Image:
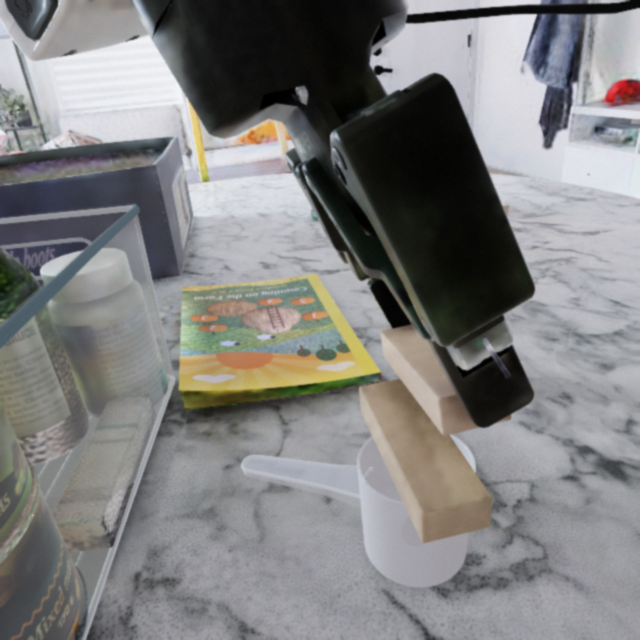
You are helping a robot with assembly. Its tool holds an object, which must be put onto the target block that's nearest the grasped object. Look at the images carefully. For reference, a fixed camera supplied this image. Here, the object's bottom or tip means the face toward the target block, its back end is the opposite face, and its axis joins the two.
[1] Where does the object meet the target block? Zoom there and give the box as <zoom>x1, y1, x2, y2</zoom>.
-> <zoom>240, 280, 600, 640</zoom>
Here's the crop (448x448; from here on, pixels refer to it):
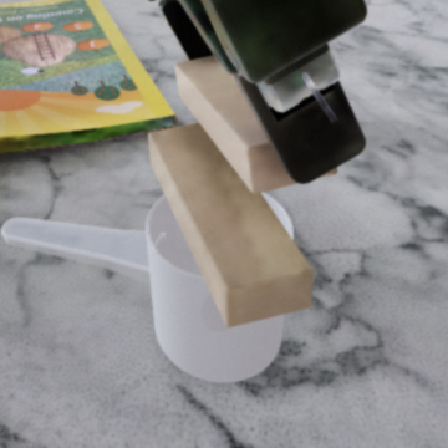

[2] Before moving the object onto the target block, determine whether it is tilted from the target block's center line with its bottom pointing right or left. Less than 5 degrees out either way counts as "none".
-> Right

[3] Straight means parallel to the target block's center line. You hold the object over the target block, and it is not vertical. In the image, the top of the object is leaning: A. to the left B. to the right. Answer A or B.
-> A

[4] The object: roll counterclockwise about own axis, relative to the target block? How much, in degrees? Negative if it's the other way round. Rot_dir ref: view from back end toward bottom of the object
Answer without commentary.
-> -1.7

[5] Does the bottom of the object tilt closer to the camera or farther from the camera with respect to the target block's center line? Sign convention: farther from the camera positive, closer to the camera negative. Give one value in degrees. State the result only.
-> -7.5

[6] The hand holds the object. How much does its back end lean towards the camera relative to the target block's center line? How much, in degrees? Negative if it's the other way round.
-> -7.5

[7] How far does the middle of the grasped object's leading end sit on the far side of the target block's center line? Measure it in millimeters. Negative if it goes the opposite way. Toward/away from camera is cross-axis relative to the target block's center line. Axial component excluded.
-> 18

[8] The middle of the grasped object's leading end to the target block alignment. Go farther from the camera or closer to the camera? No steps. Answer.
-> Closer
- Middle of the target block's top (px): [218, 189]
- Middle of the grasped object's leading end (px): [245, 129]
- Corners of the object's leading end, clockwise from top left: [179, 97], [240, 82], [339, 174], [253, 196]
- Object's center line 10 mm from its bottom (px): [241, 101]
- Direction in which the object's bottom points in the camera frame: [0.19, 0.93, 0.30]

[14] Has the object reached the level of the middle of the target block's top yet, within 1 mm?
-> No
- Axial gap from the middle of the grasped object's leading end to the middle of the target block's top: 11 mm
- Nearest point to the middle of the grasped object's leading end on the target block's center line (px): [218, 162]
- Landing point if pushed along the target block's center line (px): [244, 155]
